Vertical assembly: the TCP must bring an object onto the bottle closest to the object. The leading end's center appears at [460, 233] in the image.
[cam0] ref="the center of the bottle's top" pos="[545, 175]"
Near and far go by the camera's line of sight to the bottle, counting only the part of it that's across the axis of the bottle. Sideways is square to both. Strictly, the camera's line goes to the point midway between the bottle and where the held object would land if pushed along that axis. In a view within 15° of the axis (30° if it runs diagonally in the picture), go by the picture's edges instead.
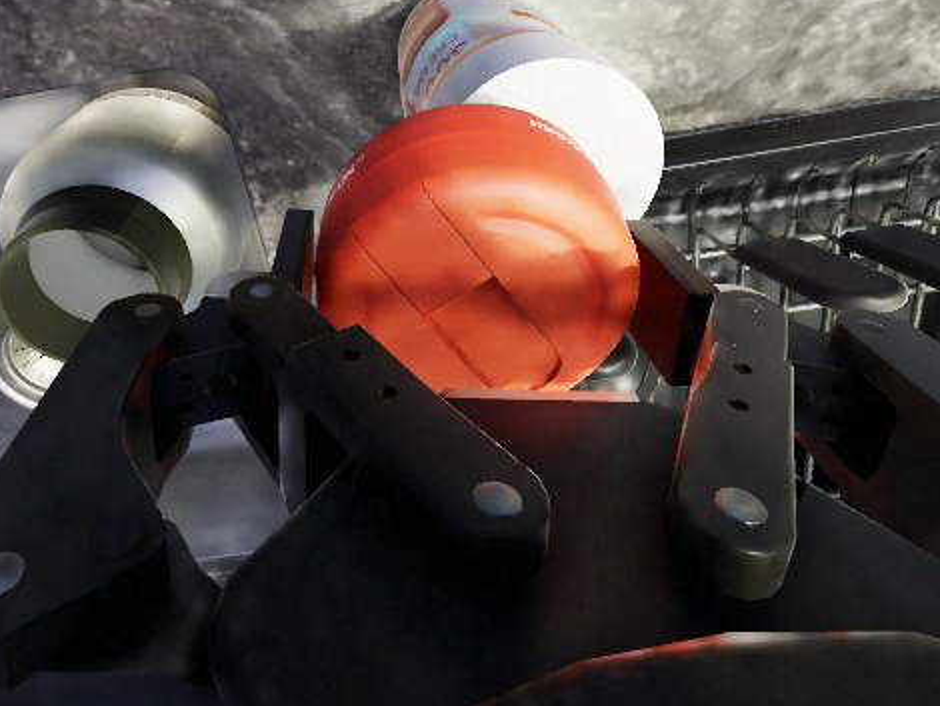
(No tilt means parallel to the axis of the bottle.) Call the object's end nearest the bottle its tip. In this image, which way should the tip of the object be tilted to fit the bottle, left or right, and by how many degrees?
Left, 3 degrees

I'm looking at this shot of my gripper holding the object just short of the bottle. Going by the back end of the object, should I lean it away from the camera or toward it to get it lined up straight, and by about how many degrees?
Toward the camera, 6°

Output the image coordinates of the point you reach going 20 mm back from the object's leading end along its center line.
[471, 283]

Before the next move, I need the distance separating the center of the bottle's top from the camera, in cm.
19.2 cm

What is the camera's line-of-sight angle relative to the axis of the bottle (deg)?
29

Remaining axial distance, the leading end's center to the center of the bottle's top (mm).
19 mm

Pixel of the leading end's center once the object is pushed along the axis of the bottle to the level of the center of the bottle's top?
[450, 201]

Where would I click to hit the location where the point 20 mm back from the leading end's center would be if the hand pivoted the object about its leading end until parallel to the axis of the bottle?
[473, 275]
